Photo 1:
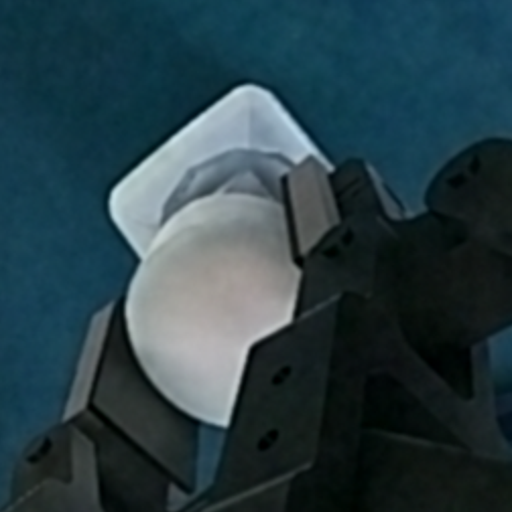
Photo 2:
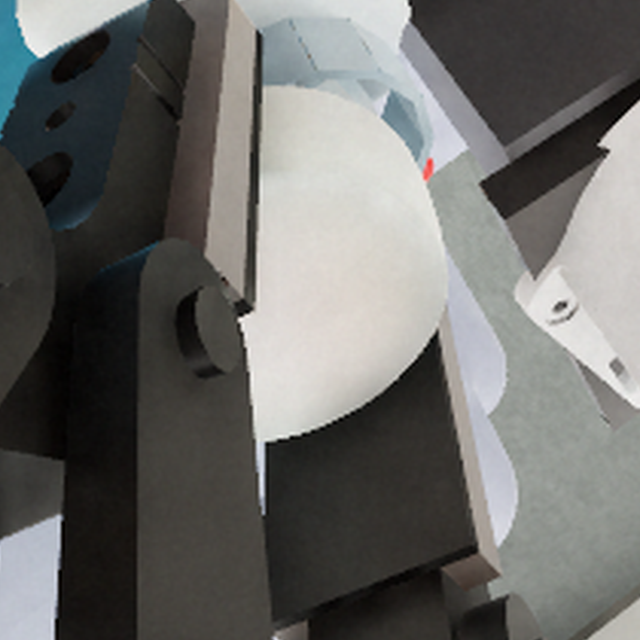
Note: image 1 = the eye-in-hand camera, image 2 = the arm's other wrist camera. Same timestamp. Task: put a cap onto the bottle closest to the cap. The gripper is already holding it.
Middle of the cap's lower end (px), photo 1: (243, 294)
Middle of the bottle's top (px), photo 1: (248, 238)
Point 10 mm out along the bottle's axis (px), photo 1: (248, 245)
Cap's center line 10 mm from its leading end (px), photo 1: (236, 316)
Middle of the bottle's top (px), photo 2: (315, 172)
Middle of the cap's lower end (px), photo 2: (260, 214)
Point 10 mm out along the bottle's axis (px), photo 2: (344, 235)
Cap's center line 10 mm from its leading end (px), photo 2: (271, 282)
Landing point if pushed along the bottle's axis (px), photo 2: (246, 176)
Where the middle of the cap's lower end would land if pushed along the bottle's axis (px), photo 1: (243, 288)
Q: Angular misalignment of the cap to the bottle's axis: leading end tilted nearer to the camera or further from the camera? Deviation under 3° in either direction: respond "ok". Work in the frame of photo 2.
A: Further
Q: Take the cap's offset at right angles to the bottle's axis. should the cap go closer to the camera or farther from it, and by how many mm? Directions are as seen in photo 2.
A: farther from the camera, 4.8 mm
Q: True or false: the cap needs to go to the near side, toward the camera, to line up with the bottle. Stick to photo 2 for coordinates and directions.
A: False
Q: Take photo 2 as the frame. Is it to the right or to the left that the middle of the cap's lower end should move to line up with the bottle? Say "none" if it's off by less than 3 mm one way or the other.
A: Right
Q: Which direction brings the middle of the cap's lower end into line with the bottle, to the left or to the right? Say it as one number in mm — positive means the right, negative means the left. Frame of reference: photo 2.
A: 7.8
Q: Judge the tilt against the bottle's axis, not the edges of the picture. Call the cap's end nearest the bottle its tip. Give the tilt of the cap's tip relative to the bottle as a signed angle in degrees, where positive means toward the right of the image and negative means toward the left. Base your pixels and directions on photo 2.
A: +7°
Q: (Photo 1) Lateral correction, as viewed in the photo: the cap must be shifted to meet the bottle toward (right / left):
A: Right
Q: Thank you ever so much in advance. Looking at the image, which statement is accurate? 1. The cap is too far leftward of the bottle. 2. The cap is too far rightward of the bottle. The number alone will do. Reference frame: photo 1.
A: 1
